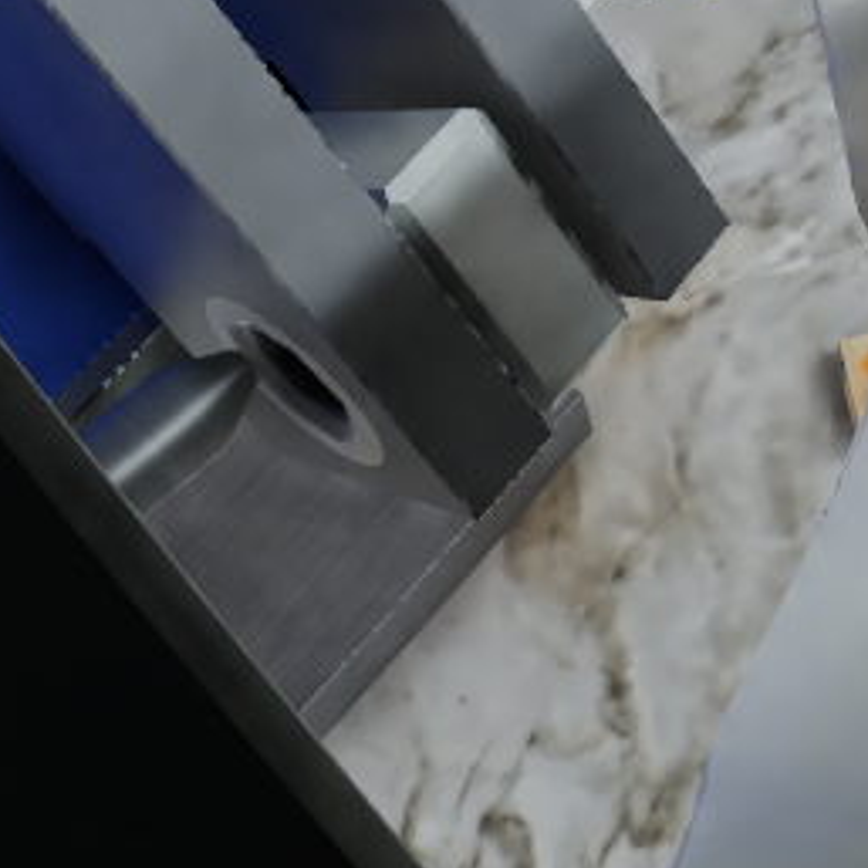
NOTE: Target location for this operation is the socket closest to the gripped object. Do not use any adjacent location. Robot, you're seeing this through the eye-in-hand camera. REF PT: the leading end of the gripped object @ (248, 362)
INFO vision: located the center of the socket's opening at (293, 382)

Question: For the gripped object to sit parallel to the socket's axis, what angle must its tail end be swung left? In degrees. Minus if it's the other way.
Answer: -6.7
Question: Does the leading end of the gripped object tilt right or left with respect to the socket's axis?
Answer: Right
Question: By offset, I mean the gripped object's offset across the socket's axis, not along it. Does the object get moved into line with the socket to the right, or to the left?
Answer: right
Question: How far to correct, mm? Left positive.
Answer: -3.1 mm
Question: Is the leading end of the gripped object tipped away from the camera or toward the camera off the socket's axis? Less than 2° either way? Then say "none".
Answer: Toward
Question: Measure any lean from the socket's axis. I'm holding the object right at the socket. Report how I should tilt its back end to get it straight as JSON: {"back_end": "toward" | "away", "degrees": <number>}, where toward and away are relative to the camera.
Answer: {"back_end": "toward", "degrees": 4.9}
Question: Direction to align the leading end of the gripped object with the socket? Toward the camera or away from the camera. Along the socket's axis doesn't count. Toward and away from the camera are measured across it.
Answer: Away
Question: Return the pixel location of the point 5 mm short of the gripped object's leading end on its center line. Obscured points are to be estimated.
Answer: (189, 410)
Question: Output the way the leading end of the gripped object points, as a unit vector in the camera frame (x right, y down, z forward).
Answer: [0.77, -0.62, 0.17]
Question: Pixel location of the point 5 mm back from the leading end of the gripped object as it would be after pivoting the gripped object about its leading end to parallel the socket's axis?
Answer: (196, 416)
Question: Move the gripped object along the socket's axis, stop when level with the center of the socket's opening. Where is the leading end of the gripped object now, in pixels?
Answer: (265, 344)
